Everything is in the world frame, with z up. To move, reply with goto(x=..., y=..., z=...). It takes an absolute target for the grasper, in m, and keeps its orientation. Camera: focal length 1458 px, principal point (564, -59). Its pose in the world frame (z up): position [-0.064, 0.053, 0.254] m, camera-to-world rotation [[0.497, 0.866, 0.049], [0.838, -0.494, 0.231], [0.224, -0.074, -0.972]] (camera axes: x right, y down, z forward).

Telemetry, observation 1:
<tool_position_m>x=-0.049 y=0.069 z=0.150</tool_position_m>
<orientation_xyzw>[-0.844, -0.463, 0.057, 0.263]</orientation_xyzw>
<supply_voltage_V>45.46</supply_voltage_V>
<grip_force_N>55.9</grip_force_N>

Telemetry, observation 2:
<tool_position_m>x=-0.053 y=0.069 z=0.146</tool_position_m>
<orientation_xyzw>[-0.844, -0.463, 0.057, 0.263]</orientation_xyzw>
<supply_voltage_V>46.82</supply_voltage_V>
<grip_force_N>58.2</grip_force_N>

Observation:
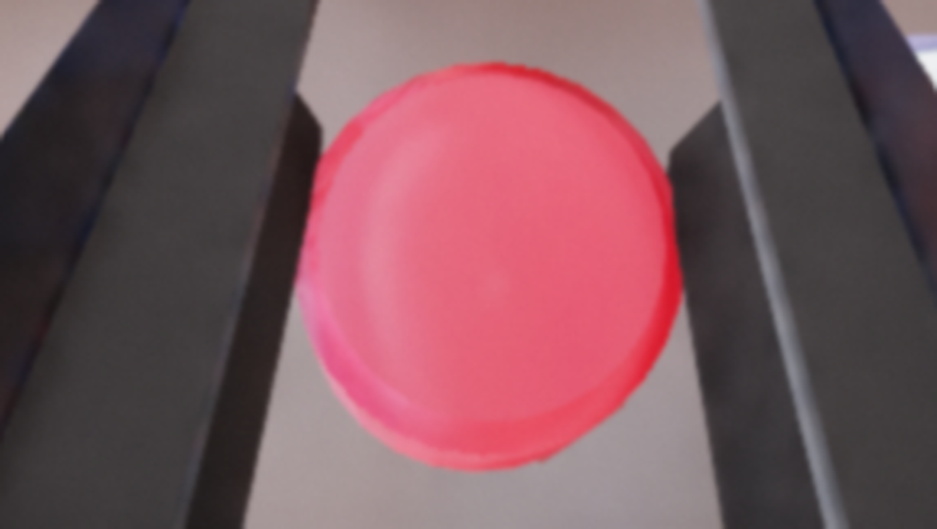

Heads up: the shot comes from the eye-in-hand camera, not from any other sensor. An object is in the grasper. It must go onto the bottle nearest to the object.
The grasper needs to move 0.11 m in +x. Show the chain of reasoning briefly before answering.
Now at x=-0.053 y=0.069 z=0.146
Move by x=0.110 y=0.000 z=0.000
x: -0.053 + 0.110 = 0.057
y: 0.069 + 0.000 = 0.069
z: 0.146 + 0.000 = 0.146
=> goto(x=0.057, y=0.069, z=0.146)

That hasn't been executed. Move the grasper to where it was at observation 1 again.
goto(x=-0.049, y=0.069, z=0.150)

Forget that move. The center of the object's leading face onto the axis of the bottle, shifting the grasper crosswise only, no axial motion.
goto(x=-0.044, y=0.071, z=0.146)
